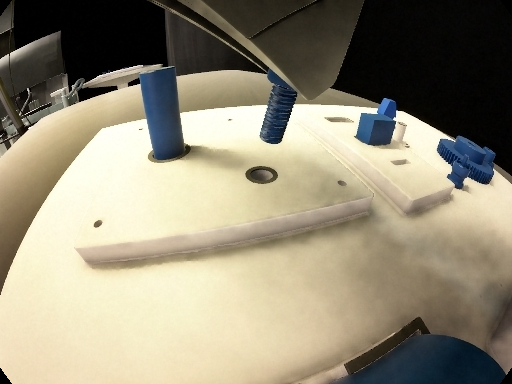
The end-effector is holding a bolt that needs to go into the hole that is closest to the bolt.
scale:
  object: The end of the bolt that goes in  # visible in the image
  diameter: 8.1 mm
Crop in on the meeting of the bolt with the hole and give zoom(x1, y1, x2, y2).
zoom(160, 60, 340, 240)
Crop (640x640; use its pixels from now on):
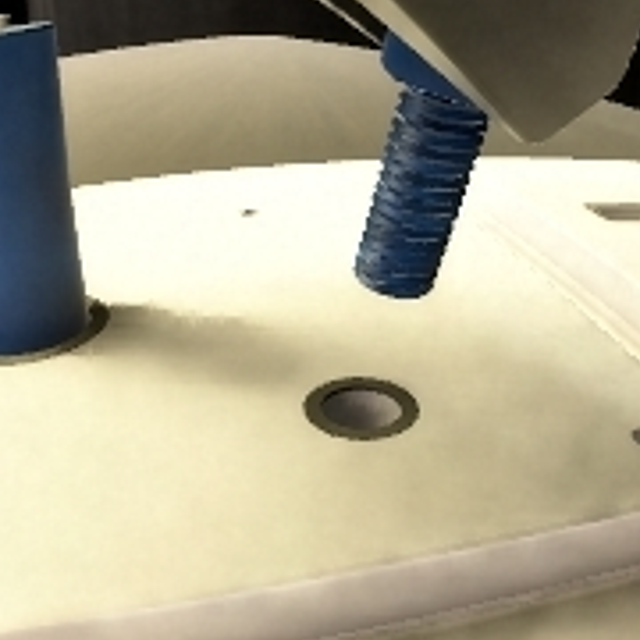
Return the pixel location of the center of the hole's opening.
(361, 406)
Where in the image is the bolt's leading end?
(393, 276)
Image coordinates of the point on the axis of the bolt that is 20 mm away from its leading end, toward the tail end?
(451, 85)
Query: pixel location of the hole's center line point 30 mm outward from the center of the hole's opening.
(371, 130)
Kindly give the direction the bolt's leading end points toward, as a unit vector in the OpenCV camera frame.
[-0.21, 0.67, 0.71]
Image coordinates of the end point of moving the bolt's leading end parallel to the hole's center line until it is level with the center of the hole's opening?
(385, 412)
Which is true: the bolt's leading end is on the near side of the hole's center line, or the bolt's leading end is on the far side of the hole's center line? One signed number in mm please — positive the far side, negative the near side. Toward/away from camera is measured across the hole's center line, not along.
-0.9
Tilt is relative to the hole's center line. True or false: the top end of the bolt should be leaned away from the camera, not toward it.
True
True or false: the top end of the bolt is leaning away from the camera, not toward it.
False
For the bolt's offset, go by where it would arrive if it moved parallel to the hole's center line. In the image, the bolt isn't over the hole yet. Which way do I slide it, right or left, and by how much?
Left, 2.6 mm
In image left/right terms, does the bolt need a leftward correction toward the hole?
Yes
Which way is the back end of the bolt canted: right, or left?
It's canted right.
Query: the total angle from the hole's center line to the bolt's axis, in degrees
14°
